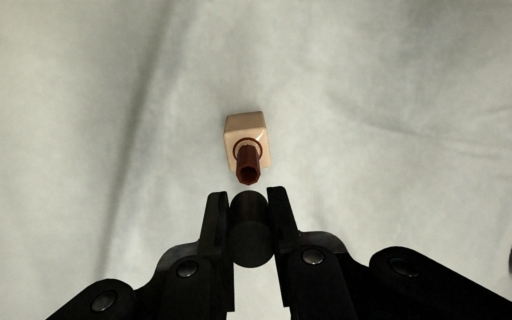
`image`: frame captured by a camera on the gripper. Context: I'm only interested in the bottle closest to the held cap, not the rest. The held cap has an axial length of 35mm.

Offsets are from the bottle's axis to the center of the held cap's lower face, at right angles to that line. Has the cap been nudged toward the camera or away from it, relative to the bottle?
Away from it
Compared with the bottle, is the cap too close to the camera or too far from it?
Too far
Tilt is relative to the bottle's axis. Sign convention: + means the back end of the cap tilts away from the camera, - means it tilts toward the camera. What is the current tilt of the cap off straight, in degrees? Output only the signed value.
-12.7
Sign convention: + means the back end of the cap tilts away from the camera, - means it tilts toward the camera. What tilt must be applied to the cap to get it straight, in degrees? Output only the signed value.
+12.7
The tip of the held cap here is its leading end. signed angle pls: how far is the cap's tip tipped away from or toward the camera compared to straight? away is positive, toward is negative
+12.7°
